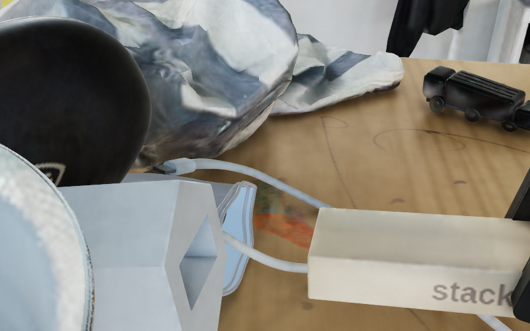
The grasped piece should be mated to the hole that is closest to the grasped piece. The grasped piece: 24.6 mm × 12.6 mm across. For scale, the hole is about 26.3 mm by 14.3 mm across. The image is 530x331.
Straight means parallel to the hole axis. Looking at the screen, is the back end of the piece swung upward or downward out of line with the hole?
downward
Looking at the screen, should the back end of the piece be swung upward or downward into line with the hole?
upward
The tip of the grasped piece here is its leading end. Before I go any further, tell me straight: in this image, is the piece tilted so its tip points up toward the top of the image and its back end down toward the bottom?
Yes
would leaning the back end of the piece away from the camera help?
no
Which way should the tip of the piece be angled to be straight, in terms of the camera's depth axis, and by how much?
Away from the camera, 4.9°
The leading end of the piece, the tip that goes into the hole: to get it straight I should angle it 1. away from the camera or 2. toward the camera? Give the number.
1
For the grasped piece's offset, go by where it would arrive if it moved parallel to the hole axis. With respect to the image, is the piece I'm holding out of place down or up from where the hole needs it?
up
